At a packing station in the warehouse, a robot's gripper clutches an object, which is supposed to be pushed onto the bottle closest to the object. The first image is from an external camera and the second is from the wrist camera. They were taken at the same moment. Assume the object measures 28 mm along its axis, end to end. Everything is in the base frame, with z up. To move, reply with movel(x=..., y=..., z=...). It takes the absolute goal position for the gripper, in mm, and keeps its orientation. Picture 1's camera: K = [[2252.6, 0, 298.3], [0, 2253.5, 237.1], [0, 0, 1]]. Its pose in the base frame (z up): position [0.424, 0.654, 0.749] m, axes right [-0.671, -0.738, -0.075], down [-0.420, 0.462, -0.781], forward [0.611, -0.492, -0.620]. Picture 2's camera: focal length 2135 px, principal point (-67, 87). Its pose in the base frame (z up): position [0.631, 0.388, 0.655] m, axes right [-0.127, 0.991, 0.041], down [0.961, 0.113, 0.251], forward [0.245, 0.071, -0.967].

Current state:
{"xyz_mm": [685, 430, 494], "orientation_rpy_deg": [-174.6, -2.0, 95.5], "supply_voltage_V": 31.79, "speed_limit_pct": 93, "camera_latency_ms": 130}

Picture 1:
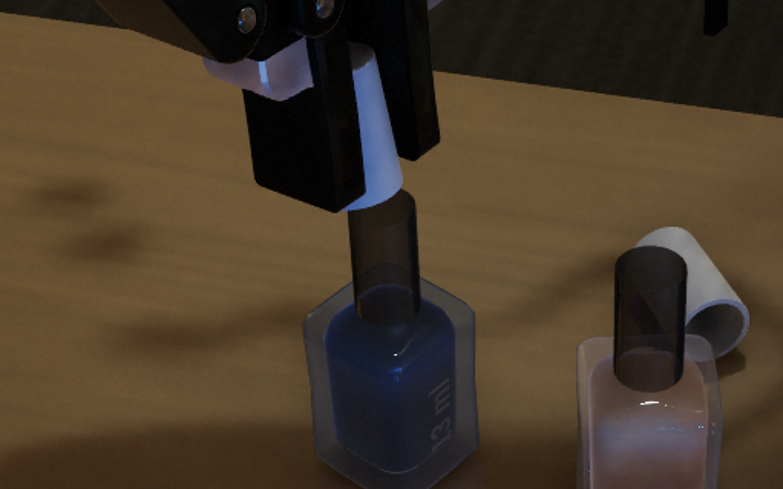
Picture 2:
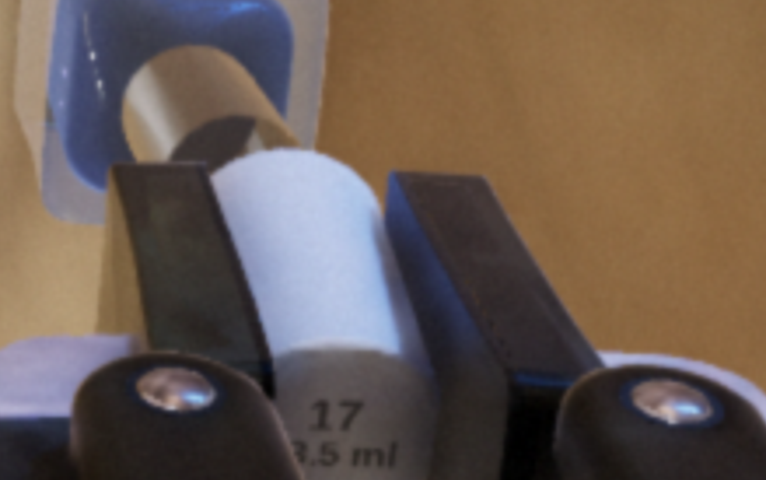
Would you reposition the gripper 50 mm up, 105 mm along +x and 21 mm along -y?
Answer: movel(x=790, y=409, z=544)
